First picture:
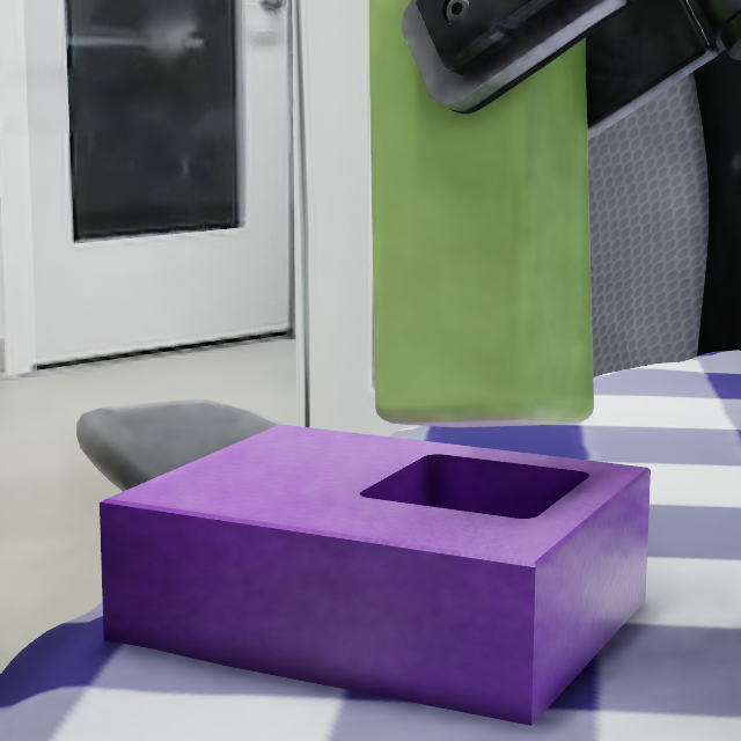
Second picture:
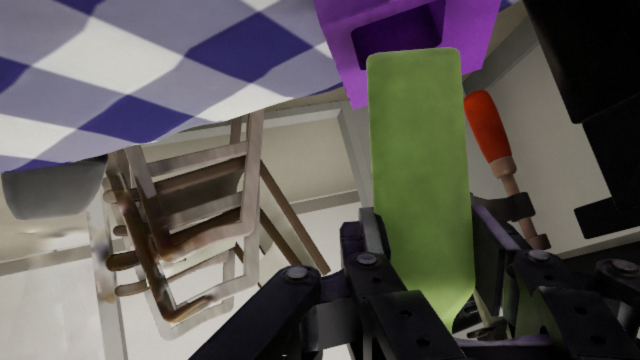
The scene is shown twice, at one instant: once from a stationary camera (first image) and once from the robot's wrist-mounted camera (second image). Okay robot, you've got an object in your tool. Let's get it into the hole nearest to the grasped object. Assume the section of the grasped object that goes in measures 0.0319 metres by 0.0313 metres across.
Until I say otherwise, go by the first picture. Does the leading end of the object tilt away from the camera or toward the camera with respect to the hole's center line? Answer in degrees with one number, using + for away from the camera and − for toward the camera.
-15

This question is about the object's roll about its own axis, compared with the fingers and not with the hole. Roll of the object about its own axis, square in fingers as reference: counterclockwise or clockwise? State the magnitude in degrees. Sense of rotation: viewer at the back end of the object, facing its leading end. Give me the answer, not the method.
counterclockwise, 6°

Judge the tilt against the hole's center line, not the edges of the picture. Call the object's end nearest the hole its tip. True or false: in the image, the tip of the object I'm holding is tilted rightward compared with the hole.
True

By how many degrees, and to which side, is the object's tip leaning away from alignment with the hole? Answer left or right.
2 degrees, right

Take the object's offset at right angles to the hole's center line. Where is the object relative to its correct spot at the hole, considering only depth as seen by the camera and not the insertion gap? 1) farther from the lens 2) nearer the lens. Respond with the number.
2

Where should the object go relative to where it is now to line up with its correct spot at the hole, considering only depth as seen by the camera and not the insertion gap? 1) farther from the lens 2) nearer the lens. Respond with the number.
1

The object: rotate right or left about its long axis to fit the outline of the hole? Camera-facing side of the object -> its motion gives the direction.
right

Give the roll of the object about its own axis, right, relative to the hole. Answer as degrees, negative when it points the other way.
-4
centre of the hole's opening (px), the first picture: [477, 484]
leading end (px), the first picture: [486, 424]
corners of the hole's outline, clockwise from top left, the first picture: [353, 496], [430, 452], [594, 472], [532, 520]
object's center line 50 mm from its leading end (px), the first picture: [481, 153]
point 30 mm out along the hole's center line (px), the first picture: [479, 324]
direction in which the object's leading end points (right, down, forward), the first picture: [0.01, 1.00, -0.07]
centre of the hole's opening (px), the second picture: [399, 38]
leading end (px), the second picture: [409, 62]
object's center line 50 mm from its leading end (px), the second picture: [417, 196]
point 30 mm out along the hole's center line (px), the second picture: [422, 108]
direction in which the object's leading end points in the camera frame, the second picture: [-0.04, -1.00, 0.09]
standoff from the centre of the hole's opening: 11.7 mm
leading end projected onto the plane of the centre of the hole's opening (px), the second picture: [400, 35]
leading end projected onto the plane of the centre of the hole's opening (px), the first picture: [485, 485]
